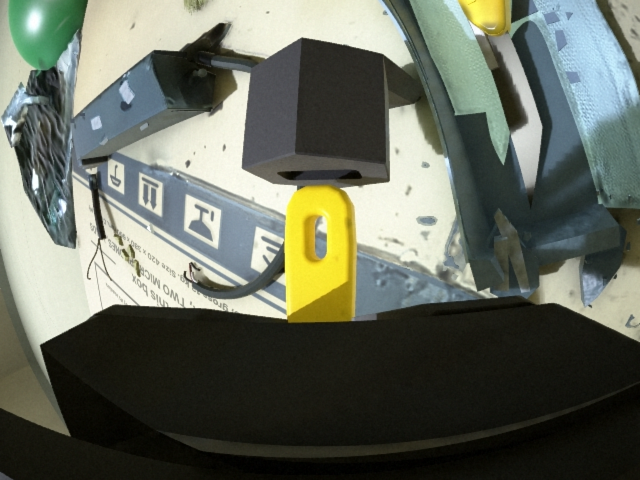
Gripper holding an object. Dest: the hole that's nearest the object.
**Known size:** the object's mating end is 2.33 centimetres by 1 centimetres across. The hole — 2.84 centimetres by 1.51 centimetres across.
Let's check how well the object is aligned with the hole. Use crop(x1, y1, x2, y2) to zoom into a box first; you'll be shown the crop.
crop(220, 140, 440, 360)
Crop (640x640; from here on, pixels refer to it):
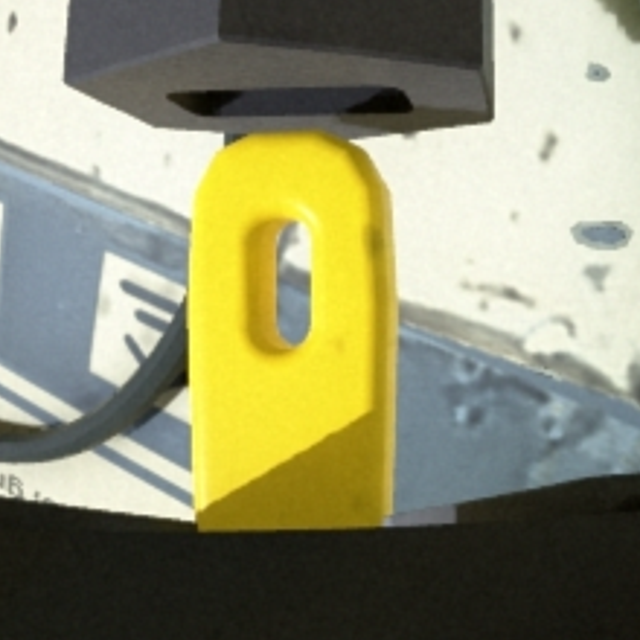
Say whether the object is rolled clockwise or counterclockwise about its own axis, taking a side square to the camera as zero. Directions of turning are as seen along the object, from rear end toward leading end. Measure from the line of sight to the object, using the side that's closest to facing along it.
Counterclockwise
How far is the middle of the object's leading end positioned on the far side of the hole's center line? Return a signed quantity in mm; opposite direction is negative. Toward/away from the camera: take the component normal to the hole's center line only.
0
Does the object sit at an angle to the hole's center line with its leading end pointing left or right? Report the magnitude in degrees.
2° left
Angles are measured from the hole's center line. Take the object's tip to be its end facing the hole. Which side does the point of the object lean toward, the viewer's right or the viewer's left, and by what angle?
The viewer's left, 2°
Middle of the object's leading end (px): (292, 135)
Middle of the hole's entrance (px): (291, 102)
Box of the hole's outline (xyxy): [155, 85, 418, 118]
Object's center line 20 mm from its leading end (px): (292, 304)
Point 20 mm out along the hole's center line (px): (285, 270)
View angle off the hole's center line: 78°
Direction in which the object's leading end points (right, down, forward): [0.00, -1.00, 0.01]
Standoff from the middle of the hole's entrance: 4 mm
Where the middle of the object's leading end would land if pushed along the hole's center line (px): (293, 103)
